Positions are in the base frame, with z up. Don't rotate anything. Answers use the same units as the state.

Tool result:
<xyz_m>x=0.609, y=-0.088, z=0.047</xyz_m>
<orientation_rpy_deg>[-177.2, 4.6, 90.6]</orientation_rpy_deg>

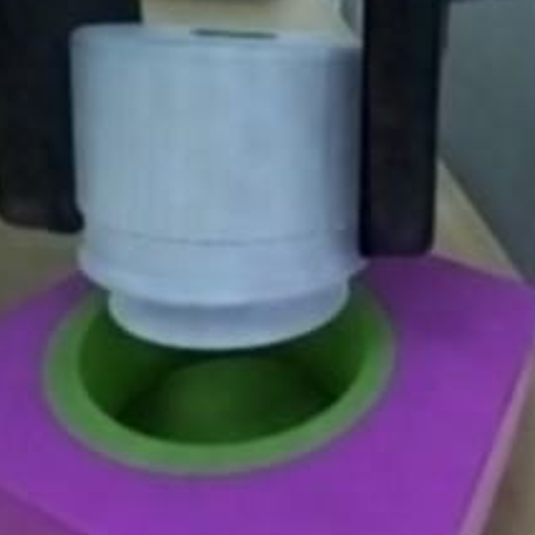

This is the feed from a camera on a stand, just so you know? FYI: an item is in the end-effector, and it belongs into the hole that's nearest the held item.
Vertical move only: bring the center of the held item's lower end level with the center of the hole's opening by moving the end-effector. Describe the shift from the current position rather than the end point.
x=0.000, y=0.000, z=-0.006
